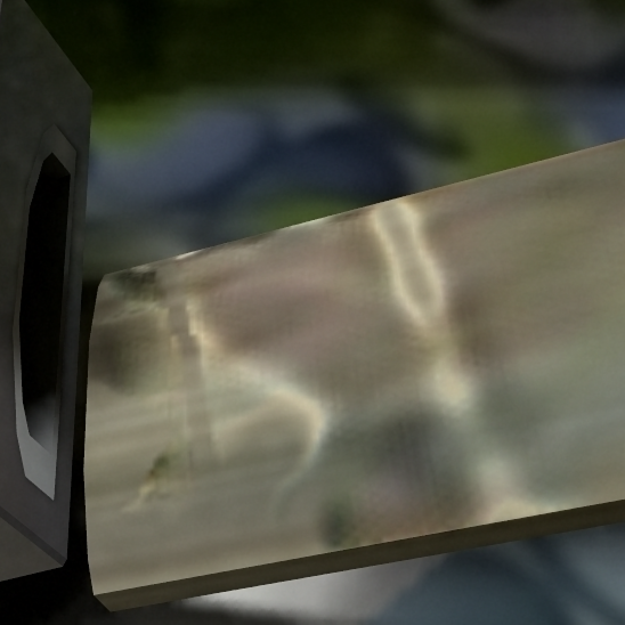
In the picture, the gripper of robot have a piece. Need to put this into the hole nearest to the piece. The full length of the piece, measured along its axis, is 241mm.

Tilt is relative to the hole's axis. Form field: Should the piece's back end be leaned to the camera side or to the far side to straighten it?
The back end should be leaned 4° to the camera side.
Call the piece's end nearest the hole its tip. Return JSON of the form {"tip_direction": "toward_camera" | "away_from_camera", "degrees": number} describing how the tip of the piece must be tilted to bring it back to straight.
{"tip_direction": "away_from_camera", "degrees": 4}
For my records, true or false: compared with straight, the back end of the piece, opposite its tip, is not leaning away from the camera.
False
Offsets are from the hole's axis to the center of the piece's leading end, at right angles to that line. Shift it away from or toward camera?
Away
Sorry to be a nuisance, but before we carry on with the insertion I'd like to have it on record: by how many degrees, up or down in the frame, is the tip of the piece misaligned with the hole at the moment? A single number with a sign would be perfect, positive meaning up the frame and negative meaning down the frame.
+3°
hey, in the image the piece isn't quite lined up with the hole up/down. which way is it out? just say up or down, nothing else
down
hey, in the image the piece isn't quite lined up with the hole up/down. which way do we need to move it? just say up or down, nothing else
up
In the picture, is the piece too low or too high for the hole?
It's too low in the picture.
